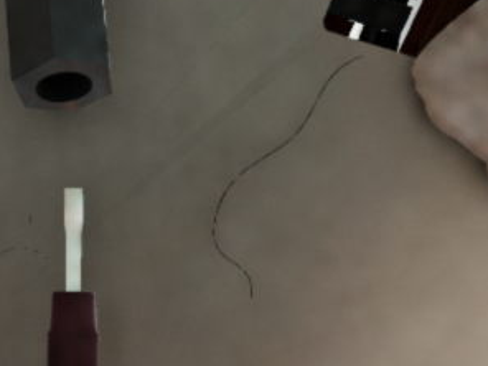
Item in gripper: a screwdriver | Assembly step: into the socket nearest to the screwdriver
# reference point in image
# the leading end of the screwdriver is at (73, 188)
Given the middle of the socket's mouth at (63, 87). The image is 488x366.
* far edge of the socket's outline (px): (65, 101)
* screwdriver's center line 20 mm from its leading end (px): (73, 281)
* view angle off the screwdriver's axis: 78 degrees
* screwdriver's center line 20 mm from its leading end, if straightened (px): (81, 280)
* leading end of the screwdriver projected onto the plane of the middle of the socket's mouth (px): (65, 98)
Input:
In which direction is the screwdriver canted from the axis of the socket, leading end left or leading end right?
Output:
right
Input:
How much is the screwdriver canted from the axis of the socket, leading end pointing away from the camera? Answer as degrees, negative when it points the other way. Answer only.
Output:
-7
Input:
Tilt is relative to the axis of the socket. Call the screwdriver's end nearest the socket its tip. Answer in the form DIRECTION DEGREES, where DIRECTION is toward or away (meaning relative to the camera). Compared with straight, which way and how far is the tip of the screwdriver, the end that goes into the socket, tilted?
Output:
toward 7
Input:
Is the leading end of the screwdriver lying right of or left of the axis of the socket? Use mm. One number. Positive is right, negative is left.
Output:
0
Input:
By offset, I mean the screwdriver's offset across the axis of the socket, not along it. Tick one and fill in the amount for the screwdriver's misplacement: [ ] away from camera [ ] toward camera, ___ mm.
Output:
Away from camera, 4 mm
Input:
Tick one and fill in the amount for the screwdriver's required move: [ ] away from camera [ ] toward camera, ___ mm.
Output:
Toward camera, 4 mm
